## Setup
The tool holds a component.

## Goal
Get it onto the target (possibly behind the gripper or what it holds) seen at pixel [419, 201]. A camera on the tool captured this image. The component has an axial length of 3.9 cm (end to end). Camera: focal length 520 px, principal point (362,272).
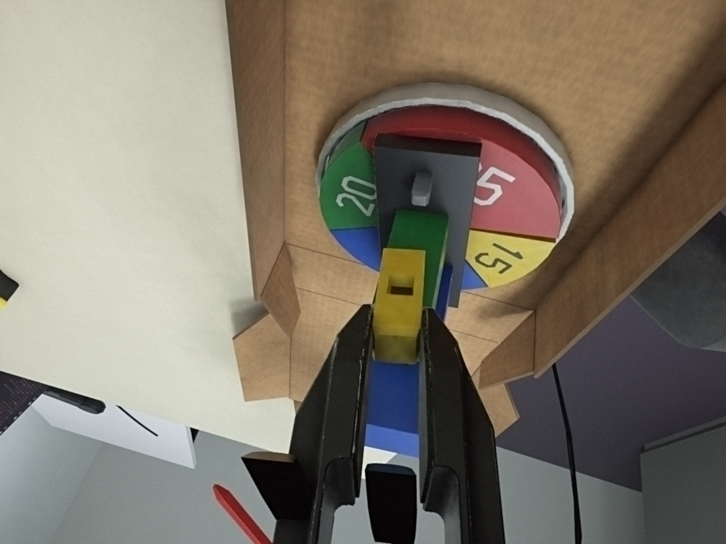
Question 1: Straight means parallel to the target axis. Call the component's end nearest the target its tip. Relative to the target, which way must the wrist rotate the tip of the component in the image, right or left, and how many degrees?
Right, 5 degrees

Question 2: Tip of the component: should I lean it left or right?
Right.

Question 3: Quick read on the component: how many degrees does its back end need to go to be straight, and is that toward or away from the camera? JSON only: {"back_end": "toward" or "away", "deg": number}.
{"back_end": "away", "deg": 15}
